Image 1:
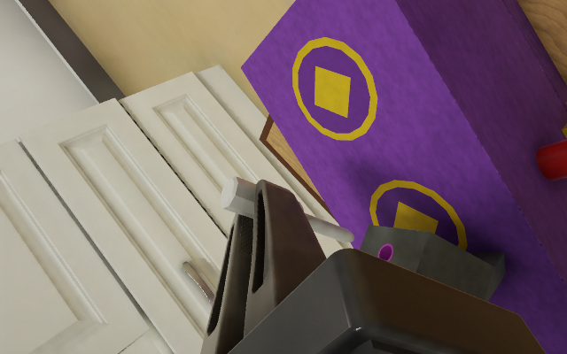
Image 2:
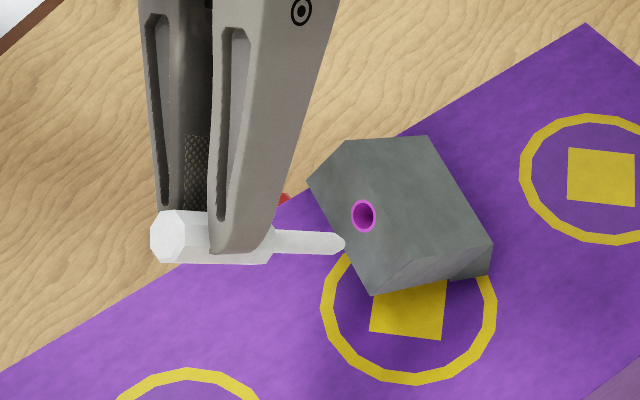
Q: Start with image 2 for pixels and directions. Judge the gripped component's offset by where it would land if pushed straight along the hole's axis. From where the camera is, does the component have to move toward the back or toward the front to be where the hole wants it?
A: back

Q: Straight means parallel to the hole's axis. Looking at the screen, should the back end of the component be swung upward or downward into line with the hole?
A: downward

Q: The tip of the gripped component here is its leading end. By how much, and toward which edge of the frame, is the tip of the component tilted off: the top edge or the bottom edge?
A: 8° toward the bottom edge

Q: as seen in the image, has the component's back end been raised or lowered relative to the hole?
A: it's been raised.

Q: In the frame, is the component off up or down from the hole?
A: down

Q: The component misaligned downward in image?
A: Yes

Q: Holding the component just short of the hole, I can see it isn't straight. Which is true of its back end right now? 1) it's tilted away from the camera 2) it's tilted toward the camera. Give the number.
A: 2

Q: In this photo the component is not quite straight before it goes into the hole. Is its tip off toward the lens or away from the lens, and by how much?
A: Away from the lens, 2°

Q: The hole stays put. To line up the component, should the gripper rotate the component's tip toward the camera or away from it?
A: Rotate the tip 2° toward the camera.
